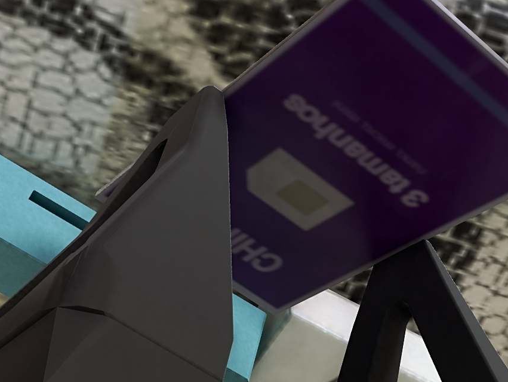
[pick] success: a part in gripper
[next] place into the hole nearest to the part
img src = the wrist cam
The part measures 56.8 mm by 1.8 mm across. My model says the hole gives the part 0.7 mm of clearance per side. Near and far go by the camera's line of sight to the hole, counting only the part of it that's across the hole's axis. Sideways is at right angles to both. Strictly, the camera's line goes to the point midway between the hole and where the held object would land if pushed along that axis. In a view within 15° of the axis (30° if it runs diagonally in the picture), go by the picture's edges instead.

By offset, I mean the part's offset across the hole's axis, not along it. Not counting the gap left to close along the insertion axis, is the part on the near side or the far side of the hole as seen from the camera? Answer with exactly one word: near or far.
far
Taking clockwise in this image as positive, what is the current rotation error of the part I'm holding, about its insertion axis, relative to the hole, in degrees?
-3°
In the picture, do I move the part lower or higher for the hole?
Move it higher in the picture.
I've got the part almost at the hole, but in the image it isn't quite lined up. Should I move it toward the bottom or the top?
top
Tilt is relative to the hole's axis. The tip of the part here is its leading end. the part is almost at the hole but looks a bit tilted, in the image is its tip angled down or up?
its tip is angled up.
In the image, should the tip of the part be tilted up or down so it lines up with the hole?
down
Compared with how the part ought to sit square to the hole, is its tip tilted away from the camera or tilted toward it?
Toward it
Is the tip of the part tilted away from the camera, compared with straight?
No
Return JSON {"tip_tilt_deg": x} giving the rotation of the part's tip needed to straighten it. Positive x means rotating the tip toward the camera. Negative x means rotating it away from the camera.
{"tip_tilt_deg": -7}
